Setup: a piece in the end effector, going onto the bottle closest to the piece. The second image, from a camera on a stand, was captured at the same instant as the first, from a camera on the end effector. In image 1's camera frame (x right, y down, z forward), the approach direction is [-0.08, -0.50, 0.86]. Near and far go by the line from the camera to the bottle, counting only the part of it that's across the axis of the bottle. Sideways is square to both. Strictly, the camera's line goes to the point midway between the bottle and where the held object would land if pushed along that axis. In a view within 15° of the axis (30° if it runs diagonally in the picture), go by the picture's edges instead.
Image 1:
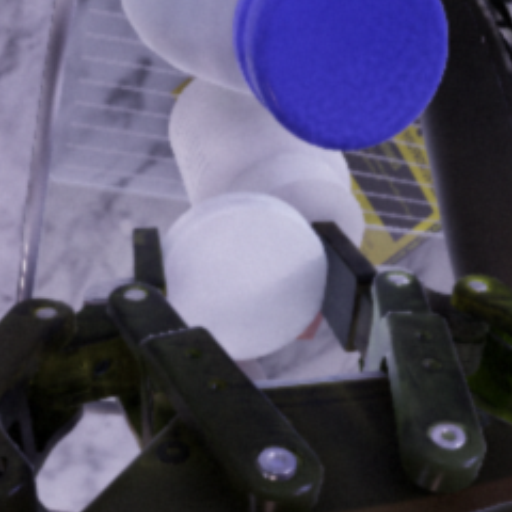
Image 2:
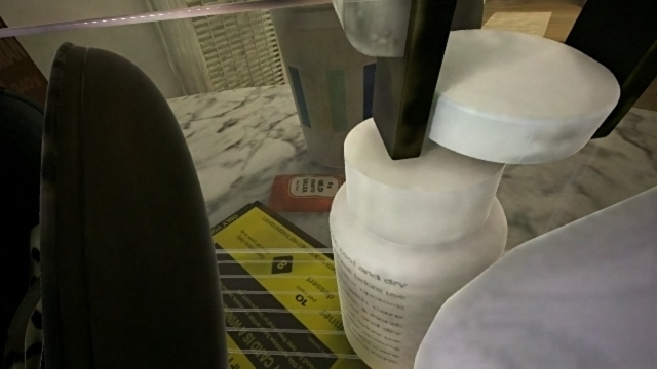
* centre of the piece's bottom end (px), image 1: [237, 270]
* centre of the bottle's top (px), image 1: [300, 241]
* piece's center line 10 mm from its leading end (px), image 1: [244, 287]
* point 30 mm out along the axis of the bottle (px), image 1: [337, 306]
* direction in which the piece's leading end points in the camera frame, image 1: [-0.02, -0.36, 0.93]
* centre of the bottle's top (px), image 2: [420, 142]
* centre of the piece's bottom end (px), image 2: [487, 105]
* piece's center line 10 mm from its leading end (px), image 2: [502, 70]
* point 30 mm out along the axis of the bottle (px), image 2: [433, 14]
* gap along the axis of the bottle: 5.1 mm
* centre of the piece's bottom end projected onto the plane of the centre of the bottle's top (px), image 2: [483, 123]
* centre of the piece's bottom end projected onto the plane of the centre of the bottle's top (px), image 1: [233, 259]
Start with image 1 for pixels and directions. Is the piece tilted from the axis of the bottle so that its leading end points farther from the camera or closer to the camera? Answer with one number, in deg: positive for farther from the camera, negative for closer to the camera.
9.6
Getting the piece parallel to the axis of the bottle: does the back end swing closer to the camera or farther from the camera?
farther
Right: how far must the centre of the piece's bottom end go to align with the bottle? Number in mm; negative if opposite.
19.7
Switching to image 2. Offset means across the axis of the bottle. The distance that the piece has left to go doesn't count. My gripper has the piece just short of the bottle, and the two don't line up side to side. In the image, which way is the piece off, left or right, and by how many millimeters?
Right, 15.0 mm
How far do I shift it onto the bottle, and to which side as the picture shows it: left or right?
15.0 mm to the left
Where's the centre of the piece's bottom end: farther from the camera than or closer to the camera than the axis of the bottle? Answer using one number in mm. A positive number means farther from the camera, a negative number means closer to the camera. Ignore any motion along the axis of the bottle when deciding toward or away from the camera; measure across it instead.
13.7
